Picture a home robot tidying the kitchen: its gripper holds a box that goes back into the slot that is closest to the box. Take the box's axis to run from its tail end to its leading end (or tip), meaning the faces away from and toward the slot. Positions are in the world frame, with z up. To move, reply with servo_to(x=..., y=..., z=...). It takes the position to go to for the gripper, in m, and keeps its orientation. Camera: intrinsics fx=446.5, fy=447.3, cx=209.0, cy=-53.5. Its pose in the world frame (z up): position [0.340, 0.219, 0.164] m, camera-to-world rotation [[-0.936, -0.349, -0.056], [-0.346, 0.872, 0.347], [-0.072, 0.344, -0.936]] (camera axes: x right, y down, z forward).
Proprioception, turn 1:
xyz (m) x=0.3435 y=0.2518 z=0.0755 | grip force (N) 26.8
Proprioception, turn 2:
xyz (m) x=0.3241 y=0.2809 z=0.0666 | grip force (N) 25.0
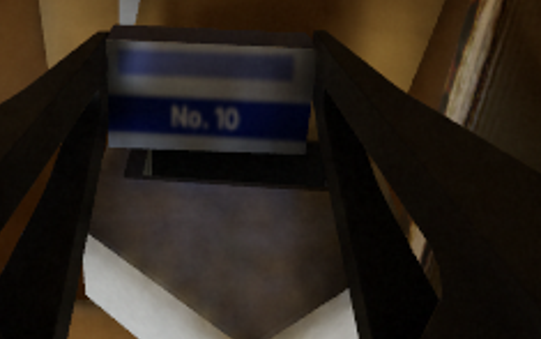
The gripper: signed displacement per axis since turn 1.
x=-0.0194 y=0.0291 z=-0.0089

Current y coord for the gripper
0.2809

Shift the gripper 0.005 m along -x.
servo_to(x=0.3191, y=0.2809, z=0.0666)

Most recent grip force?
25.0 N
